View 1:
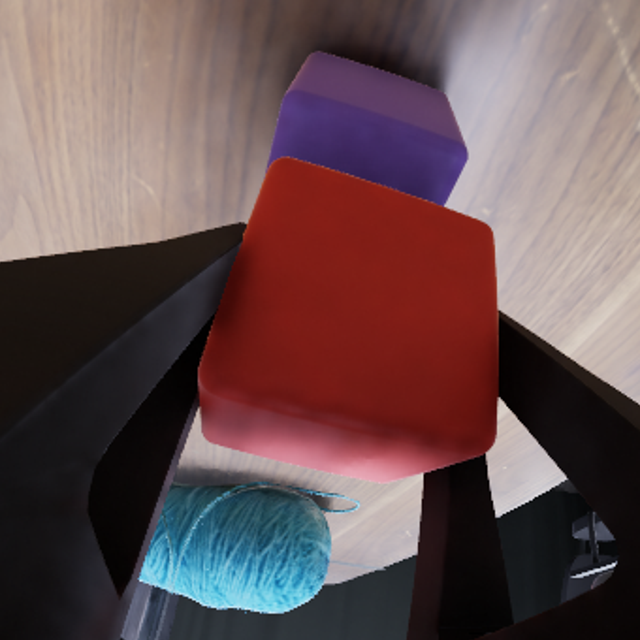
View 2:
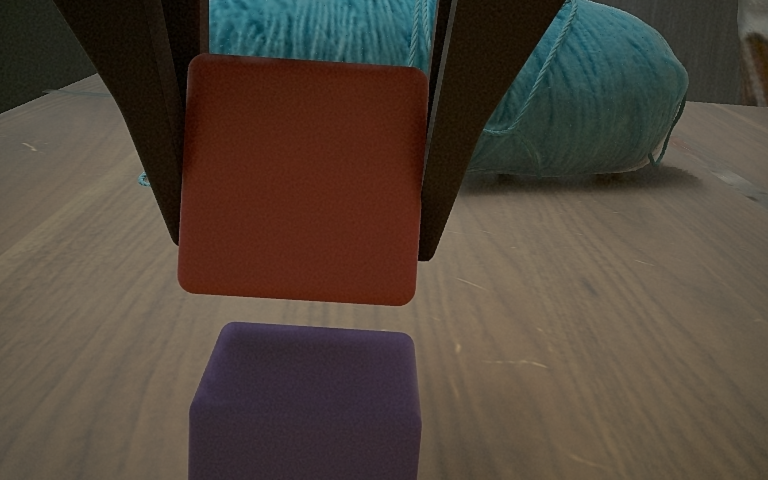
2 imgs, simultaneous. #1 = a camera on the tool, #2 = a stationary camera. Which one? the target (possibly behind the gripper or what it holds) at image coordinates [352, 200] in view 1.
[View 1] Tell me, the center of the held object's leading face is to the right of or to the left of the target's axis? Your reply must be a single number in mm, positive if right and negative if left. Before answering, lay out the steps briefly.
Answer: Leading end at x=357, y=249, target at x=352, y=200
Gap along the axis ≈ 14.1 mm
Pushed straight on, it lands at x=361, y=211
Its miss has a component of 10.0 px right
Scale that way ≈ 4.4 px/mm
Offset = 10.0 / 4.4 = 2.3 mm
Answer: 2.3

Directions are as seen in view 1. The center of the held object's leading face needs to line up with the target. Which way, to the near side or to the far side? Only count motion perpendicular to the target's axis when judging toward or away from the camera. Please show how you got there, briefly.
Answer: View 1: leading end at x=357, y=249, target at x=352, y=200
View 2: leading end at x=302, y=289, target at x=313, y=361
Let g be the gap along the axis, d the offset away from view 1's camera, and s the offset to the right in view 1
s ≈ 2.3 mm
In view 1 it looks 9.7 mm out along the axis: 0.53 g + 0.85 d - 0.02 s = 9.7
In view 2 it looks 13.7 mm out along the axis: 0.91 g + 0.4 d - 0.07 s = 13.7
Solving: g = 14.0 mm, d = 2.7 mm
Answer: near side

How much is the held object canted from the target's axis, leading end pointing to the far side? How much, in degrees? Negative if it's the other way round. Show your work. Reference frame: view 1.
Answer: If it were straight, the held object would be seen about 38° from end-on
It's seen about 52° from end-on
Its tail end leans 52 - 38 = 14° to the far side, so its leading end points to the near side
Answer: -14

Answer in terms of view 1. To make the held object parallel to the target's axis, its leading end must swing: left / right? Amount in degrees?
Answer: left, 3°
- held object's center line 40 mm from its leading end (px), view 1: x=322, y=443
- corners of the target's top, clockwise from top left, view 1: x=285, y=94, x=471, y=155, x=402, y=286, x=251, y=242
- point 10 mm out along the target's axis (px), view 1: x=349, y=226
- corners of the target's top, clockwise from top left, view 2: x=225, y=317, x=412, y=329, x=420, y=416, x=190, y=402
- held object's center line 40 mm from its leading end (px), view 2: x=315, y=81
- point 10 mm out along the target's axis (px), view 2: x=315, y=314
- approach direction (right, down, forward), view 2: [-0.07, 0.95, 0.29]
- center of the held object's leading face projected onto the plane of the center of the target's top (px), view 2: x=299, y=356
